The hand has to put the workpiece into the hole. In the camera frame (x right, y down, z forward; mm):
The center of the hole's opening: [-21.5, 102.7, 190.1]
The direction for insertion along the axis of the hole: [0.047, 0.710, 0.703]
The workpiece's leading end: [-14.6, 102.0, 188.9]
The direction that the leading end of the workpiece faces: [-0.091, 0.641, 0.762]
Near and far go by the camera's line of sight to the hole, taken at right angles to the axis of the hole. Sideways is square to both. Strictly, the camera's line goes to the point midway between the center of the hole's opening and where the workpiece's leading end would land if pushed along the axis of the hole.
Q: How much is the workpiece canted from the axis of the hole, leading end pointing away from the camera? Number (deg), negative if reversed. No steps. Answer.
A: 8

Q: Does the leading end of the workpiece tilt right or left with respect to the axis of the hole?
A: Left

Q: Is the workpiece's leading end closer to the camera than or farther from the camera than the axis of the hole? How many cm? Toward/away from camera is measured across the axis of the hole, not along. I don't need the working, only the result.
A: 0.3 cm closer

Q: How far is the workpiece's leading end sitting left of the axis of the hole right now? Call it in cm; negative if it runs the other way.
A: -0.6
